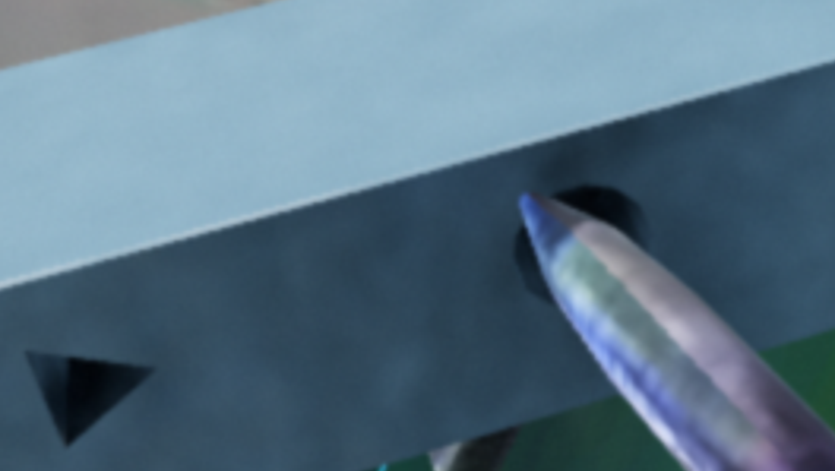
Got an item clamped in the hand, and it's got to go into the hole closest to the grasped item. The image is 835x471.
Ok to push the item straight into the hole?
Not yet. Tilt the item's rear end 11.0 degrees left and 2.7 degrees farther from the camera, pivoting on its leading end. Shift the item 3 mm right and 8 mm farther from the camera. Then guide it straight in.

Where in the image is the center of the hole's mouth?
(582, 246)

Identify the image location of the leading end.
(530, 201)

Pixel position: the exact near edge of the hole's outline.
(560, 191)

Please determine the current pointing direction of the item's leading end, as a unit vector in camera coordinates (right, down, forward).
[-0.45, -0.33, 0.83]

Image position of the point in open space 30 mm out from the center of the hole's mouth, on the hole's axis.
(676, 467)

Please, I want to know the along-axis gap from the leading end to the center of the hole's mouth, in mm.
2

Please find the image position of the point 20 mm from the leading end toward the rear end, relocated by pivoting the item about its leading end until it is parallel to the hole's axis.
(584, 340)

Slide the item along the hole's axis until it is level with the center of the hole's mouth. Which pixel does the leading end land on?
(524, 186)
